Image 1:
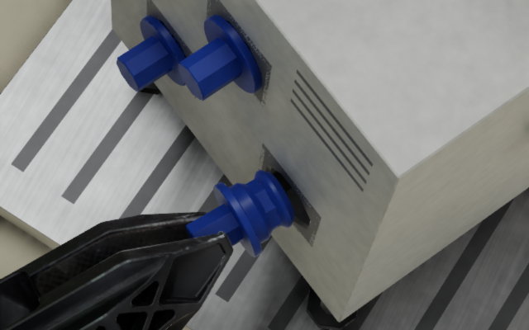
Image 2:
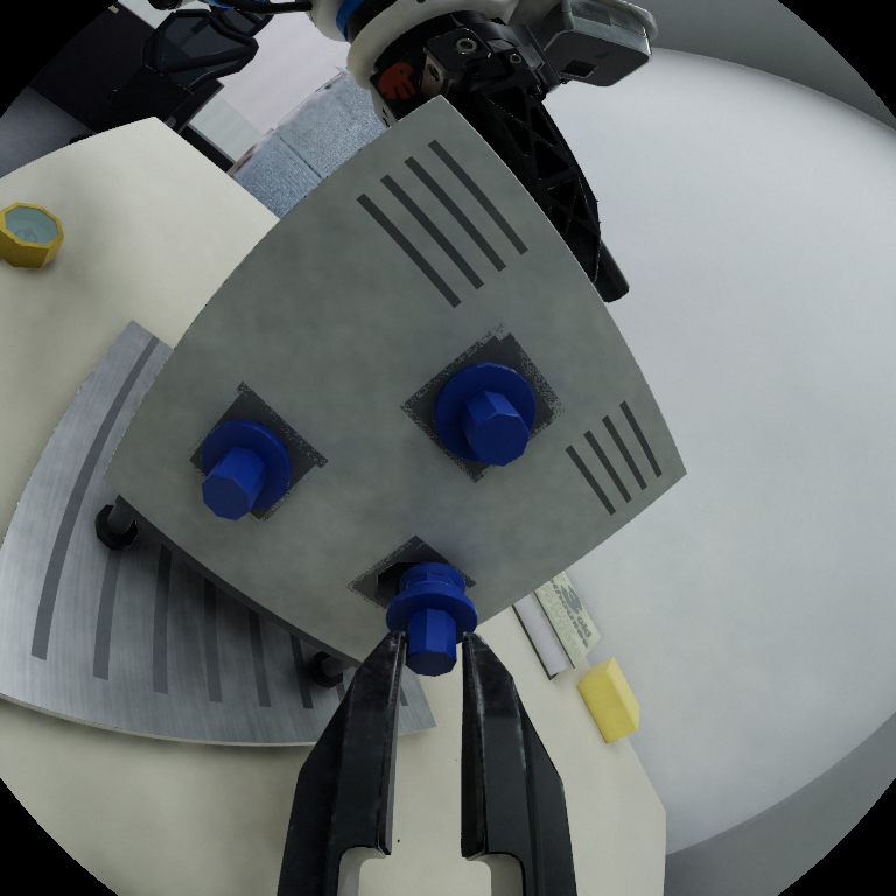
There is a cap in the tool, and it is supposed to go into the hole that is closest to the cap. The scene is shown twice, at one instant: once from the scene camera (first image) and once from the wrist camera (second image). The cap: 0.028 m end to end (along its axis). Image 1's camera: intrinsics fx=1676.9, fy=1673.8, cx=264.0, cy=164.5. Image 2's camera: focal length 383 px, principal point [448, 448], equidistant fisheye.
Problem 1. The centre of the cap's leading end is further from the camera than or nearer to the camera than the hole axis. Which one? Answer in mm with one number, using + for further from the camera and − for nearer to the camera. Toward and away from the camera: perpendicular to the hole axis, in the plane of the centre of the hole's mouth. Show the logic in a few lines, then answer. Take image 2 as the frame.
Image 2: leading end at [432, 581], hole at [408, 587]
Image 1: leading end at [281, 194], hole at [288, 197]
Let g be the gap along the axis, d the offset away from image 2's camera, and s the offset to the right in image 2
s ≈ 6.9 mm
In image 2 it looks -1.2 mm out along the axis: 0.73 g + 0.68 d - 0.03 s = -1.2
In image 1 it looks -1.7 mm across the axis (down is positive): 0.91 d + 0.42 s = -1.7
Solving: g = 3.3 mm, d = -5.1 mm
=> -5.1

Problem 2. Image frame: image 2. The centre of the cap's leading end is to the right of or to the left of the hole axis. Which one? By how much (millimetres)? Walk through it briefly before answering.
Leading end at [432, 581], hole at [408, 587]
Gap along the axis ≈ 3.3 mm
Pushed straight in, it lands at [431, 573]
Its miss has a component of 23.7 px to the right
Scale that way ≈ 3.46 px/mm
Offset = 23.7 / 3.46 = 6.8 mm
=> Right, 6.8 mm

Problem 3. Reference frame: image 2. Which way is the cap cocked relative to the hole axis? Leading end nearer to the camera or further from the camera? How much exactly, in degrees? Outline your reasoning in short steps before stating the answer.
If it were straight, the cap would be seen about 46° from end-on
It's seen about 44° from end-on
Its tail end leans 46 - 44 = 2° nearer to the camera, so its leading end points further from the camera
=> Further, 2 degrees
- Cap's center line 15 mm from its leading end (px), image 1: [235, 220]
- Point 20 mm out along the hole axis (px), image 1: [231, 236]
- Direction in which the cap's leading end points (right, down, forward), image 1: [0.86, -0.49, 0.17]
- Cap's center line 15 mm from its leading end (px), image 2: [431, 622]
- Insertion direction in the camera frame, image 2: [-0.13, -0.44, 0.89]
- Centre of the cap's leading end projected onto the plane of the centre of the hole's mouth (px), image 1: [291, 188]

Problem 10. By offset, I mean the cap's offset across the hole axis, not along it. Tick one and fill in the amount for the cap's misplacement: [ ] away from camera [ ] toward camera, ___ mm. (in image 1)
Toward camera, 8.4 mm

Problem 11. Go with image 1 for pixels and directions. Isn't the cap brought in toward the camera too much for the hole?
Yes

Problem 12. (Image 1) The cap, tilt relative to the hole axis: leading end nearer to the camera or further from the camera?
Nearer
